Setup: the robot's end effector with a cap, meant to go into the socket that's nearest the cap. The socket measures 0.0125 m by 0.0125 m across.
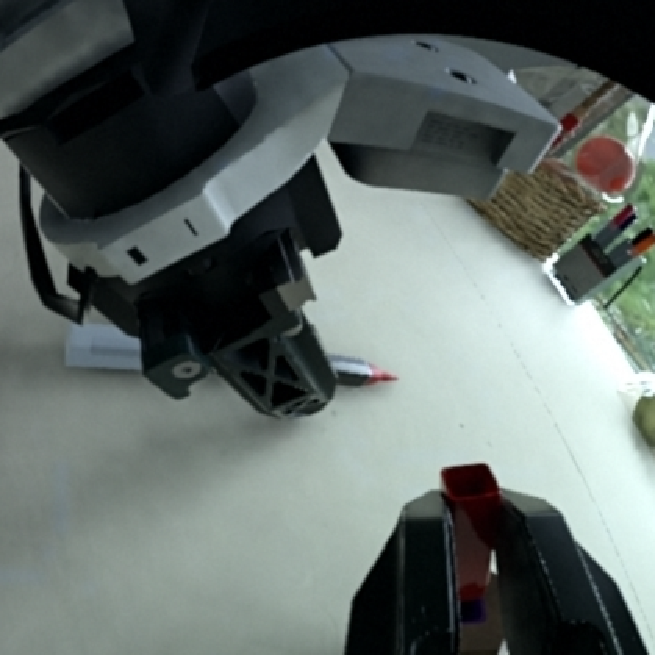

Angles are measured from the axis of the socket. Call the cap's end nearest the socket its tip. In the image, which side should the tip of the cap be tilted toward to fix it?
Left

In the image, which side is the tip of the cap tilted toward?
Right

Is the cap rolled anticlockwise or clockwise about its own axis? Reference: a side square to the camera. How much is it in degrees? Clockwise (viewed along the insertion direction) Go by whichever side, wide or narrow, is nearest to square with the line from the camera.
18° anticlockwise

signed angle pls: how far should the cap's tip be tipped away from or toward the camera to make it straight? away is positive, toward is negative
-4°

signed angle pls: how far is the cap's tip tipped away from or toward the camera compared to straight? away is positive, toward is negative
+4°

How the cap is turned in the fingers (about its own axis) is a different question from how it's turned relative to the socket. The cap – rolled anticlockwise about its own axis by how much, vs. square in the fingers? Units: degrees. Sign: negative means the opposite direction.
+9
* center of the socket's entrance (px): (456, 602)
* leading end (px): (461, 587)
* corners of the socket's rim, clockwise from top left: (431, 585), (477, 584), (483, 620), (435, 622)
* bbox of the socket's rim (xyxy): [431, 584, 483, 622]
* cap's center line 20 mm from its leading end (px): (466, 532)
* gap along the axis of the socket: 7 mm
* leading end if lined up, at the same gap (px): (459, 586)
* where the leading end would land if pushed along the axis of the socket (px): (459, 603)
